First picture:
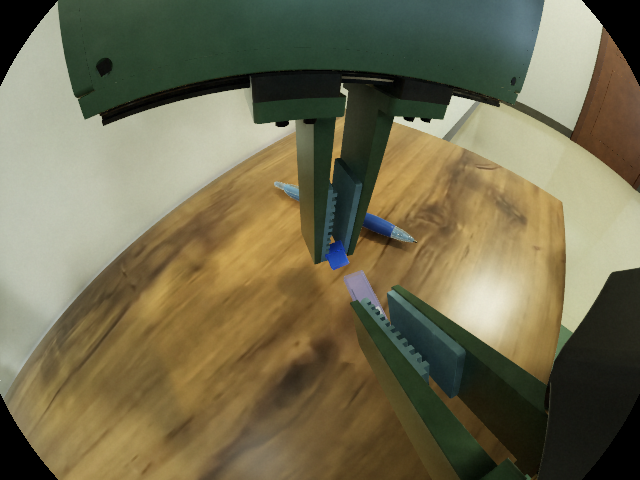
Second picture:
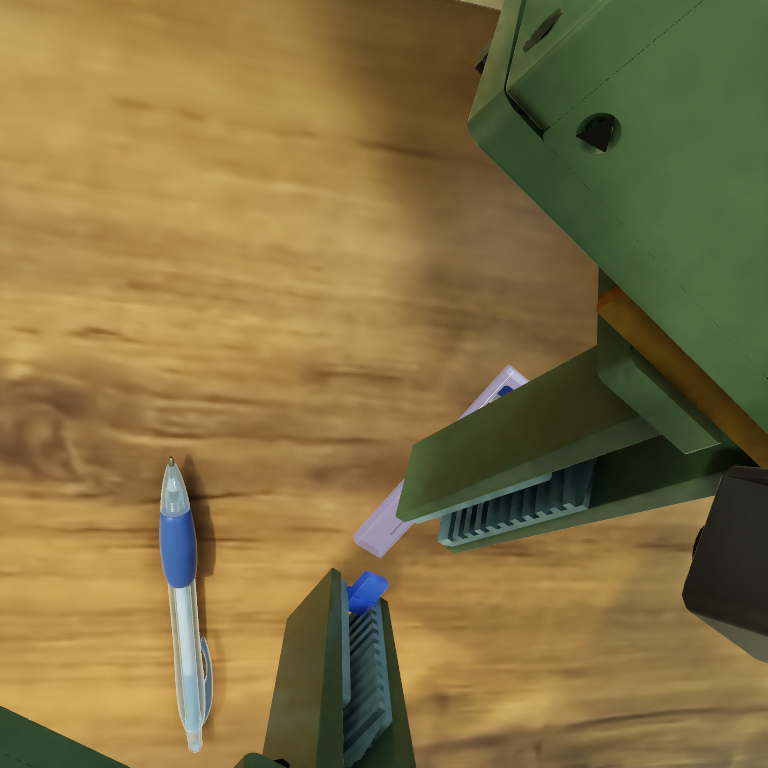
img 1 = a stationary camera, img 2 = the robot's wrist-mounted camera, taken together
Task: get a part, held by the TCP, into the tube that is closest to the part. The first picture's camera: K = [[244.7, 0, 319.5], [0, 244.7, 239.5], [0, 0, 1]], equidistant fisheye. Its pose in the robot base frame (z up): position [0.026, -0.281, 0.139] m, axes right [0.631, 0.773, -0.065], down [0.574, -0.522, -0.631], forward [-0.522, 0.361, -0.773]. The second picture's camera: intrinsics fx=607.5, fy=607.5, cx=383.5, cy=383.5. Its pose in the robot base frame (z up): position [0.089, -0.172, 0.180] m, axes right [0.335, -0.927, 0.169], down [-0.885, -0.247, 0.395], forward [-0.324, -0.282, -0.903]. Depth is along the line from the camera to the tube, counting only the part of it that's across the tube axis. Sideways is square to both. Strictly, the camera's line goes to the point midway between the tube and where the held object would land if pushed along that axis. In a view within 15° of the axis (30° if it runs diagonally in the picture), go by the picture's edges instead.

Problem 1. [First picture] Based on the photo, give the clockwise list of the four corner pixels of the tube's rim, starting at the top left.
[344, 276], [361, 270], [361, 274], [344, 279]

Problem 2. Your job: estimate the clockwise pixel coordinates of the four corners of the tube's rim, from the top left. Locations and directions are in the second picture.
[354, 535], [377, 549], [379, 557], [355, 543]

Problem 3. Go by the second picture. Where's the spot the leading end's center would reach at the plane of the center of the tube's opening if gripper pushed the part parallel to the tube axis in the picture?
[384, 570]

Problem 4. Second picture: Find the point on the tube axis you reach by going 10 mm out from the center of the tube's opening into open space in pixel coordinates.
[346, 568]

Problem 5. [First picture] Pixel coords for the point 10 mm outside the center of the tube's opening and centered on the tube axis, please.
[345, 260]

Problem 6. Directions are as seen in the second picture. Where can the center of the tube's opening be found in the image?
[367, 546]

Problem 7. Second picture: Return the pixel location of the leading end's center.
[377, 577]

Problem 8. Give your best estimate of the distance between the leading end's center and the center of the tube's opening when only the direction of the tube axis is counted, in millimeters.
3.3 mm

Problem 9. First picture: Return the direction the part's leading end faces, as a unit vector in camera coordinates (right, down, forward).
[0.32, 0.78, -0.53]

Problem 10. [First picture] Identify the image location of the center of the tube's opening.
[353, 275]

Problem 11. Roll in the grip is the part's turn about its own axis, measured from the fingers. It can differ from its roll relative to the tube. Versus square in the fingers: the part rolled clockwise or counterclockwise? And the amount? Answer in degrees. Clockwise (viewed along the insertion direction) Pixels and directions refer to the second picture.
Clockwise, 21°

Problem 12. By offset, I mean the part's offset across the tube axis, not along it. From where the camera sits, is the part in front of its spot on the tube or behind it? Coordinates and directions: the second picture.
in front

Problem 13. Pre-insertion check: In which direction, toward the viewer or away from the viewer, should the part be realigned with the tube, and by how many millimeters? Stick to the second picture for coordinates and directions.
Away from the viewer, 3.0 mm

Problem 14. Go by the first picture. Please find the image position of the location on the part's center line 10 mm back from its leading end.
[333, 249]

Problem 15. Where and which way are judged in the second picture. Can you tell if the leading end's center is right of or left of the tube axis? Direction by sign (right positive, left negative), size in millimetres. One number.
8.8

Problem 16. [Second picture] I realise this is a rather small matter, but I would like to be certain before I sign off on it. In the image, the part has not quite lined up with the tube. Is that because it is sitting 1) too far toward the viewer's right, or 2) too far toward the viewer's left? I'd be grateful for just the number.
1

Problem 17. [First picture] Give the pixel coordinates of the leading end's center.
[340, 266]

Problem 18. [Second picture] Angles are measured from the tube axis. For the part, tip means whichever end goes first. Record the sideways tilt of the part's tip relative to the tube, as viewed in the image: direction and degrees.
Left, 3°

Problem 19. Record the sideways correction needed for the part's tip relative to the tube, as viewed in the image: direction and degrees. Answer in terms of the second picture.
Right, 3°

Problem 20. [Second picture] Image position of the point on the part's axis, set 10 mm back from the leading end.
[357, 601]

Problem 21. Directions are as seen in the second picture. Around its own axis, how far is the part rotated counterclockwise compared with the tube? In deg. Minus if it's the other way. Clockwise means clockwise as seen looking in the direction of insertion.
-13

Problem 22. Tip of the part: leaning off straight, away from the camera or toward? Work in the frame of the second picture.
Away

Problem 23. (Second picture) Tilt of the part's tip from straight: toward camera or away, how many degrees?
Away, 5°

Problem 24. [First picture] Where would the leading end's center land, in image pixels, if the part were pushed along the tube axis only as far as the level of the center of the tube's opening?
[343, 271]
